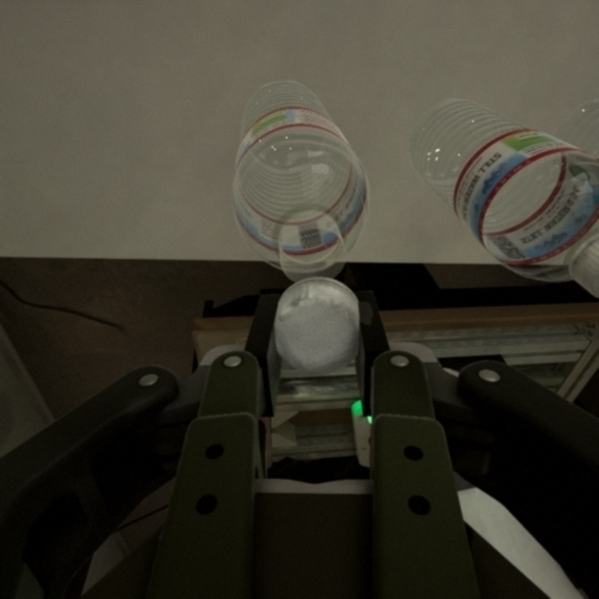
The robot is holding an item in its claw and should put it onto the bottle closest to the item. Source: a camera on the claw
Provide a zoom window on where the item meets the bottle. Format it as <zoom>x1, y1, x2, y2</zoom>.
<zoom>190, 120, 450, 380</zoom>
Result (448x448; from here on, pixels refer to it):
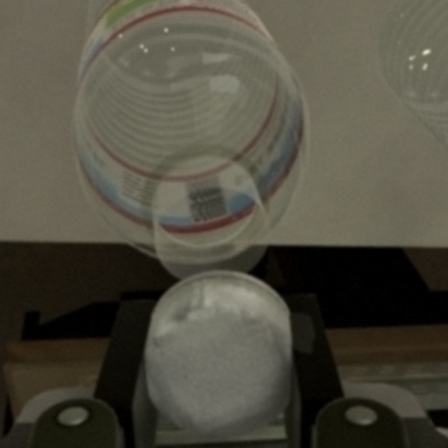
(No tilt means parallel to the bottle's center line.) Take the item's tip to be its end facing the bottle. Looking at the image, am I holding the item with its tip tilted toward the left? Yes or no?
No
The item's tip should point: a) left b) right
a
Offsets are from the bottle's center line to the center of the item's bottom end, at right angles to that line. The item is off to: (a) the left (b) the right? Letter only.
a
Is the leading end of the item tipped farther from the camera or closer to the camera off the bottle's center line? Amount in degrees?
Farther, 14°
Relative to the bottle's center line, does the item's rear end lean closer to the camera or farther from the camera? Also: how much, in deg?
Closer, 14°
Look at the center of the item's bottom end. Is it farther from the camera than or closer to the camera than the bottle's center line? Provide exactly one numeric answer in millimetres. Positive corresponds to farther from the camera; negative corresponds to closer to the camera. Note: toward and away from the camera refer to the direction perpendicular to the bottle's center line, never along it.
9.1
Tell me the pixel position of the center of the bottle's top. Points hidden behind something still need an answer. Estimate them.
[205, 207]
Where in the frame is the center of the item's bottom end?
[221, 337]
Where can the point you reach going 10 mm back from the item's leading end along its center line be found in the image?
[219, 363]
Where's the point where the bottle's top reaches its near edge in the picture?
[193, 147]
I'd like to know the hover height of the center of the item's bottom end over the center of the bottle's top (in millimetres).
34.6 mm
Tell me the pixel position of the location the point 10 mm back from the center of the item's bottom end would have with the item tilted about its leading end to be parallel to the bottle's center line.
[228, 372]
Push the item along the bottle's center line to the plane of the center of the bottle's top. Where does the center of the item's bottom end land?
[202, 242]
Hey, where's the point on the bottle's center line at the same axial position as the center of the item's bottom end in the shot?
[225, 299]
